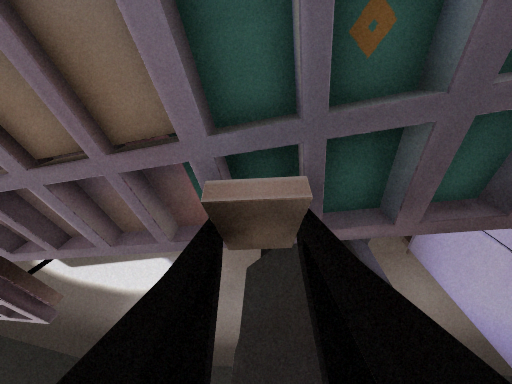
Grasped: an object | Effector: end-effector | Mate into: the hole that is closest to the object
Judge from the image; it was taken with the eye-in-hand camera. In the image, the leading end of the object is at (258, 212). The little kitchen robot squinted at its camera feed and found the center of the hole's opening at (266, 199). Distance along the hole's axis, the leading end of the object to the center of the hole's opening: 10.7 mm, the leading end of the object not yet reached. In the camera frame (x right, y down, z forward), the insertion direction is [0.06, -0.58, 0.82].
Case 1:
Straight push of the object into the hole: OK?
No. Swing the object's back end 5° left and 18° closer to the camera, pivoting on its leading end. Turn it 8° counterclockwise, as seen from its back end. Move the object 4.0 mm right. Then push it straight in.

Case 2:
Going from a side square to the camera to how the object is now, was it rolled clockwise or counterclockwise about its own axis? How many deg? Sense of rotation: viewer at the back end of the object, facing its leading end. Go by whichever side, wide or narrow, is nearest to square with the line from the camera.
1° counterclockwise

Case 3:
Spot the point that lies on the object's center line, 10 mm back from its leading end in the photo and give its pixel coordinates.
(258, 231)

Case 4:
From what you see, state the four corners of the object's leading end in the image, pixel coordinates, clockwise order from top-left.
(204, 180), (307, 175), (289, 231), (229, 234)

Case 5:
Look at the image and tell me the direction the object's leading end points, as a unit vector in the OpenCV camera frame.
[-0.02, -0.80, 0.59]

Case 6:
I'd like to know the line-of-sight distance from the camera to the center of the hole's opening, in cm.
8.9 cm

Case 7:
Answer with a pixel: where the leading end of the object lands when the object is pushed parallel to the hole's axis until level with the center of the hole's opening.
(258, 199)

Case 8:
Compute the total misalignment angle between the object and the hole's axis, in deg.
19
